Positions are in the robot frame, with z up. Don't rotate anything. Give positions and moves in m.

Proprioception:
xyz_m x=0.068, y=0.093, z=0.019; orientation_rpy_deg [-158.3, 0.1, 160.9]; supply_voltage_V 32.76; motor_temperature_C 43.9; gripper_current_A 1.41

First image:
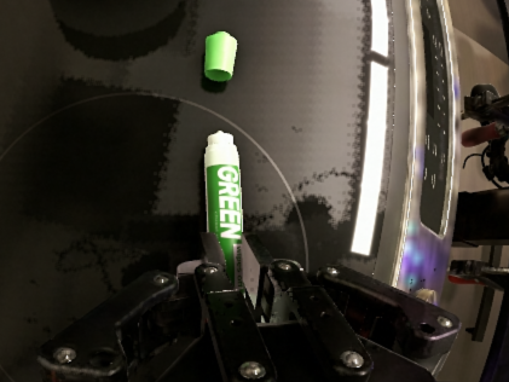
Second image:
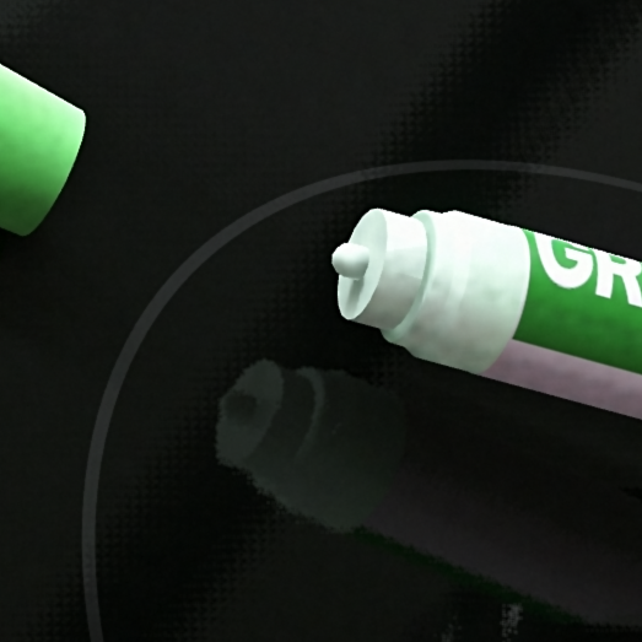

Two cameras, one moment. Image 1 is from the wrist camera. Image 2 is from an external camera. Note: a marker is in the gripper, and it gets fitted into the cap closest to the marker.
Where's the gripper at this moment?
x=0.068, y=0.093, z=0.019
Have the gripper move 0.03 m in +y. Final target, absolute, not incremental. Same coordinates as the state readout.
x=0.068, y=0.123, z=0.019
